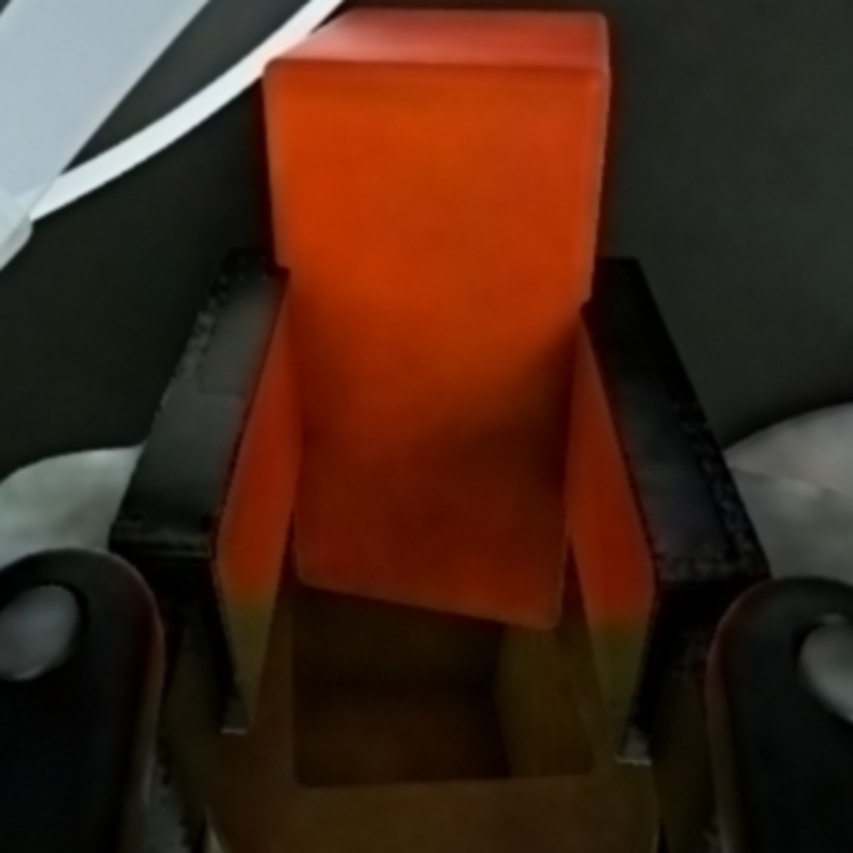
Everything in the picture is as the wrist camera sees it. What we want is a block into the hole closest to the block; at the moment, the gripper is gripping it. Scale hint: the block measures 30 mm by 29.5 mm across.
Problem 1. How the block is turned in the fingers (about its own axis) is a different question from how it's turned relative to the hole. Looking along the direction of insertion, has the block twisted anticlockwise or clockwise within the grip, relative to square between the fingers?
clockwise
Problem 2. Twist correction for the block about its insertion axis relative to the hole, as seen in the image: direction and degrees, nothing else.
counterclockwise 18.9°
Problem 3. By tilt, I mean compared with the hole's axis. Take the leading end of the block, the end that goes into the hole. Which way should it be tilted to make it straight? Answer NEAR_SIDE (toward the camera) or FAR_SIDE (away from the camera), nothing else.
FAR_SIDE
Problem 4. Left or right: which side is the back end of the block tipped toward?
Left
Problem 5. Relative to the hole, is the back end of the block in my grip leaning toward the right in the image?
No
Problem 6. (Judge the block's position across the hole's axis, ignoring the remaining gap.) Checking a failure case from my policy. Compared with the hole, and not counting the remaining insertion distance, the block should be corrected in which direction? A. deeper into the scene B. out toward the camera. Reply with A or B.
B
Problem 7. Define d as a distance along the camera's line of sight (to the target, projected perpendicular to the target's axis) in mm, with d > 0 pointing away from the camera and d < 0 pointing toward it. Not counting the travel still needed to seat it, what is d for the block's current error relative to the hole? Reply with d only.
14.5
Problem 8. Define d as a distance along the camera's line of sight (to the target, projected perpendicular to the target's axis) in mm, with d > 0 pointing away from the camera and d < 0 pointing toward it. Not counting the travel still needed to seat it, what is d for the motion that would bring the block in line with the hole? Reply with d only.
-14.5
